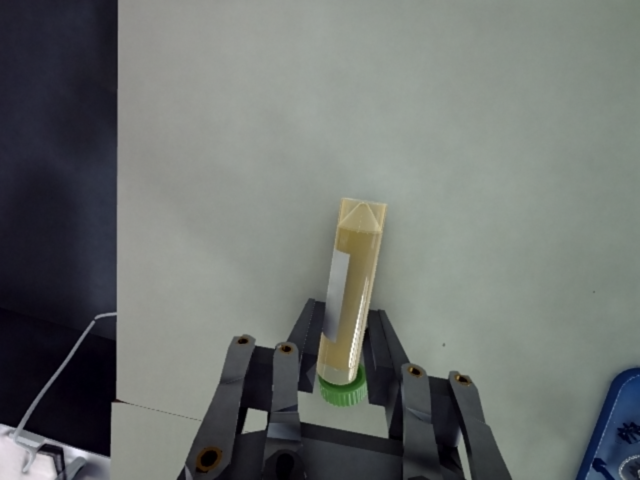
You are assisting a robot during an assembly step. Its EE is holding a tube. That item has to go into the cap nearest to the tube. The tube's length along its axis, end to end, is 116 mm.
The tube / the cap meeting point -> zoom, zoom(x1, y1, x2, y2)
zoom(250, 210, 460, 420)
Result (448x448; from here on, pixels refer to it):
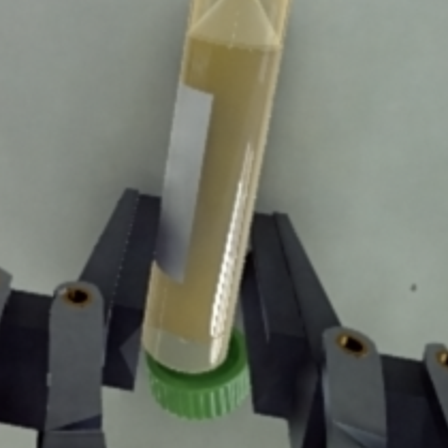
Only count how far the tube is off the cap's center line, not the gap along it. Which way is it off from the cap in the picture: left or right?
Left
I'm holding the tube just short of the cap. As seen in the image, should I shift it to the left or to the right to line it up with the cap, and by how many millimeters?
To the right, 3.8 mm
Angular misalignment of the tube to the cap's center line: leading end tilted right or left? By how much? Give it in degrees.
Left, 14 degrees
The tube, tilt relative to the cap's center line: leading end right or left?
Left
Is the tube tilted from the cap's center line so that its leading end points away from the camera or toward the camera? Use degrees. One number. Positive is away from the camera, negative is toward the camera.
+2
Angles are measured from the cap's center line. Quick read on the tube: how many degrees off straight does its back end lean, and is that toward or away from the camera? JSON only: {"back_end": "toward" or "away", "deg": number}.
{"back_end": "toward", "deg": 2}
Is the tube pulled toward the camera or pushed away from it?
pulled
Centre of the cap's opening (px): (196, 350)
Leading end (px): (183, 341)
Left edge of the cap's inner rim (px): (154, 354)
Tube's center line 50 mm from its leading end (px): (207, 198)
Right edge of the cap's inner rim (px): (239, 346)
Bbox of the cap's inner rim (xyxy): [154, 323, 238, 381]
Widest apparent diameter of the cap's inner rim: 85 px
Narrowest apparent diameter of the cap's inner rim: 59 px
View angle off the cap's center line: 52 degrees
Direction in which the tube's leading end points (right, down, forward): [-0.13, 0.97, 0.21]
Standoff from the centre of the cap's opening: 6.7 mm
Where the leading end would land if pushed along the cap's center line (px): (185, 359)
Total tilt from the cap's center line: 14 degrees
